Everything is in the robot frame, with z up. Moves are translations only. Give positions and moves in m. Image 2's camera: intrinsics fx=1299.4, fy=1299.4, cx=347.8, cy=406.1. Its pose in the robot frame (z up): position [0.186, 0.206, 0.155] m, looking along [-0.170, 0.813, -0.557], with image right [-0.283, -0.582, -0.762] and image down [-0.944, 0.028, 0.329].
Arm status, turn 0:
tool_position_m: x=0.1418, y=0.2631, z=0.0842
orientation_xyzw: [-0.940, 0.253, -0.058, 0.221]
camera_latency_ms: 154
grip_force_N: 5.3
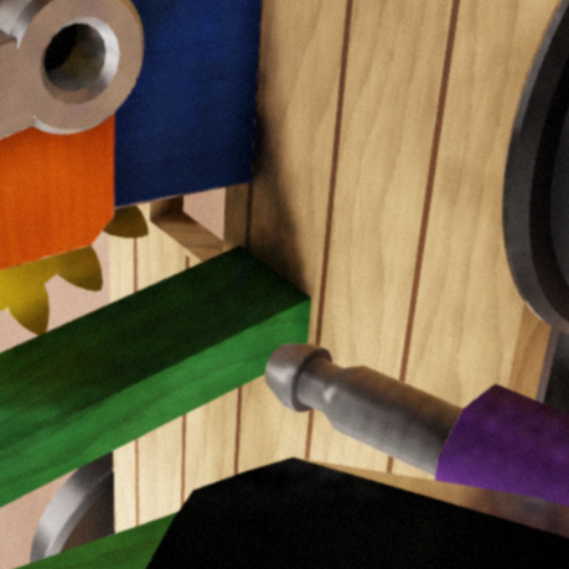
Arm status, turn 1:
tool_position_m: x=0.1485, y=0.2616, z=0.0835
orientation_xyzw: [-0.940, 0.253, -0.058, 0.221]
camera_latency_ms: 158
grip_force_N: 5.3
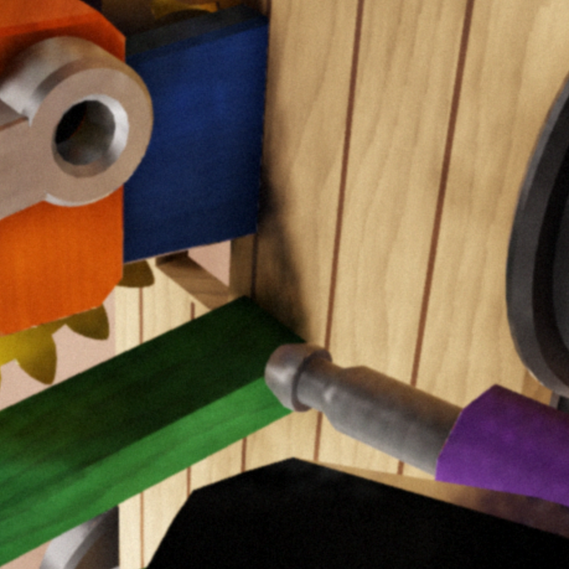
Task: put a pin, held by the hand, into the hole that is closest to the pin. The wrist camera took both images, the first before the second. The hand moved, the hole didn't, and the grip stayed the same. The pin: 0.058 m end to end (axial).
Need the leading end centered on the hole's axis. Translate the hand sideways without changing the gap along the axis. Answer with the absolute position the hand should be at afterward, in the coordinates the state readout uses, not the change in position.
x=0.1570, y=0.2559, z=0.0846

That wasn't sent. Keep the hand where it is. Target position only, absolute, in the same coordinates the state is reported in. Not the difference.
x=0.1485, y=0.2616, z=0.0835
